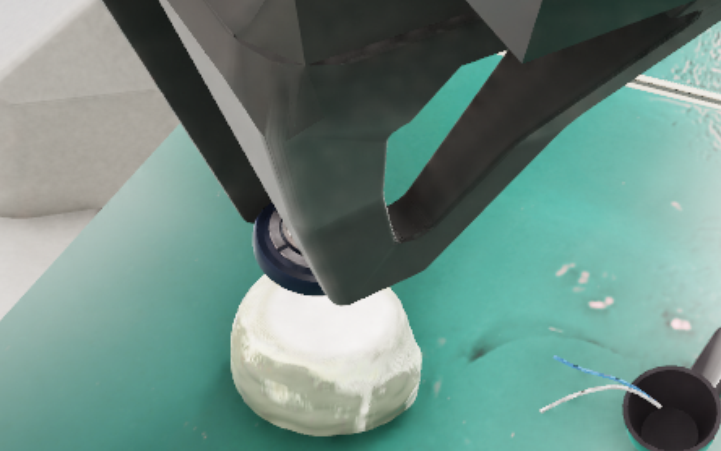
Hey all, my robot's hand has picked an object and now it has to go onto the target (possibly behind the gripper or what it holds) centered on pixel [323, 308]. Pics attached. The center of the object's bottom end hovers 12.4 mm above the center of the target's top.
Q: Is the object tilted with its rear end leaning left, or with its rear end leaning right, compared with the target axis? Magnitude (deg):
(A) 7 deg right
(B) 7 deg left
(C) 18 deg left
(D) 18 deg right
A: A
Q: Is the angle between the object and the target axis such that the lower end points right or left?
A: left
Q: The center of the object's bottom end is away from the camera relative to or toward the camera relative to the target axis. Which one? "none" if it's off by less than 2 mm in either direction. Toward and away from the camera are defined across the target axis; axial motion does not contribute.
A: none
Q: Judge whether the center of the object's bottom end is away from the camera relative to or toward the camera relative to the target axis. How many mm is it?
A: 1 mm toward
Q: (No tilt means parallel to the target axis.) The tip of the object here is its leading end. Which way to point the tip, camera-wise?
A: Toward the camera.
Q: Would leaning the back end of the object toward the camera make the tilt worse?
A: Yes
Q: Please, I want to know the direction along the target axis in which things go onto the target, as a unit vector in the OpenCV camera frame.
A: [-0.13, 0.78, 0.62]
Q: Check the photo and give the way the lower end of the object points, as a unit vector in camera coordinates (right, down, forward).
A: [-0.27, 0.63, 0.73]
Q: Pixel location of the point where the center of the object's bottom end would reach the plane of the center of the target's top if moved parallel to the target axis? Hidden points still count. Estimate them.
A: x=313, y=314
